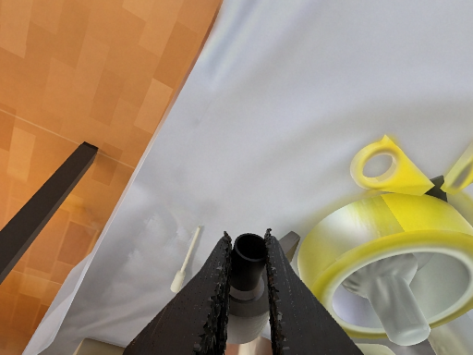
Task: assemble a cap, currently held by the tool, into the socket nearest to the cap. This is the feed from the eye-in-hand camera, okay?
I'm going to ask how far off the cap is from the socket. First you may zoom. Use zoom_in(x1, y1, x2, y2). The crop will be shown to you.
zoom_in(190, 230, 300, 340)
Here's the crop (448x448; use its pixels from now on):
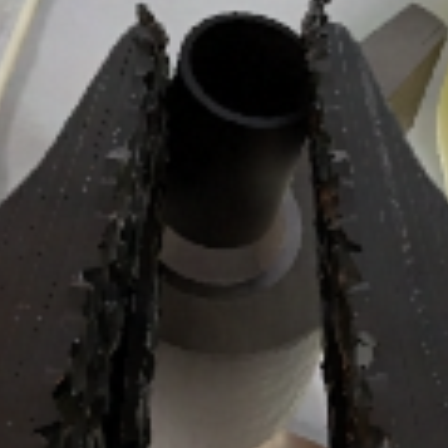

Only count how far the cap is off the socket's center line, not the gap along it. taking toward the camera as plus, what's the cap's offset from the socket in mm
-1.9 mm

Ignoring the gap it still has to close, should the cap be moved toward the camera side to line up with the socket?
Yes

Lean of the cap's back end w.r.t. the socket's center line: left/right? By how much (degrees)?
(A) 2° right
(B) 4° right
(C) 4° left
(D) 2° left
A

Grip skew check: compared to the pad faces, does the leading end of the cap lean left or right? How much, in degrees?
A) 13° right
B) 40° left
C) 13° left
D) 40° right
C

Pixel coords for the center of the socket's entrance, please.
[212, 215]

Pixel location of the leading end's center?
[212, 193]

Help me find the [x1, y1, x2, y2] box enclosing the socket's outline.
[138, 152, 286, 284]

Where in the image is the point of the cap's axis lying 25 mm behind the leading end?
[251, 66]

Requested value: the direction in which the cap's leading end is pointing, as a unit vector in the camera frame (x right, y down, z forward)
[-0.18, 0.81, 0.56]

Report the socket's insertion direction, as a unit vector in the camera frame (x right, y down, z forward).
[-0.15, 0.82, 0.56]

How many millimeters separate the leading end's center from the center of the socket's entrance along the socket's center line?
1.8 mm

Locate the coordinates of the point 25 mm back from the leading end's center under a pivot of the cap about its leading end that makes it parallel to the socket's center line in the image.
[245, 66]

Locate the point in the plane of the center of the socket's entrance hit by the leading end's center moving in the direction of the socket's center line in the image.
[210, 202]
